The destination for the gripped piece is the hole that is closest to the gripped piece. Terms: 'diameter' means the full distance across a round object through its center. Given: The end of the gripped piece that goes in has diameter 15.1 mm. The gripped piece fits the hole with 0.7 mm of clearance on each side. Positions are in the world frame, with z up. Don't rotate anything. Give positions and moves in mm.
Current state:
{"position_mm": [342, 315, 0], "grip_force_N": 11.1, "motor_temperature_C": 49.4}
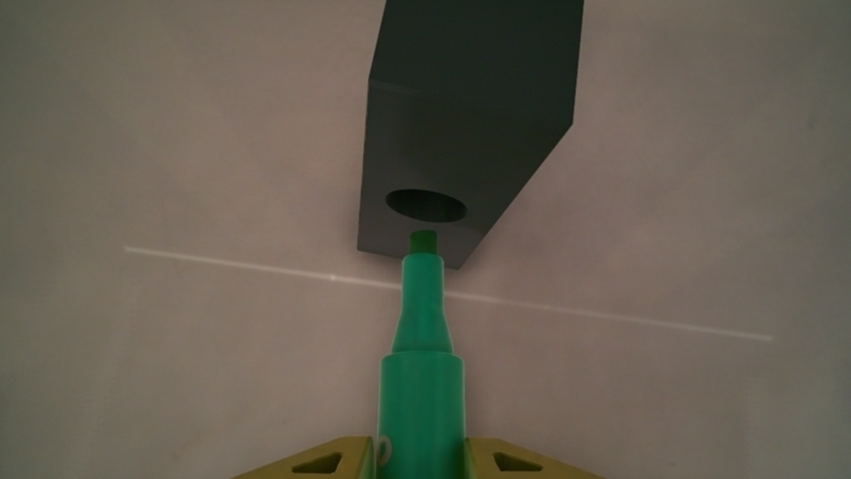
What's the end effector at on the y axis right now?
315
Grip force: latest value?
11.1 N
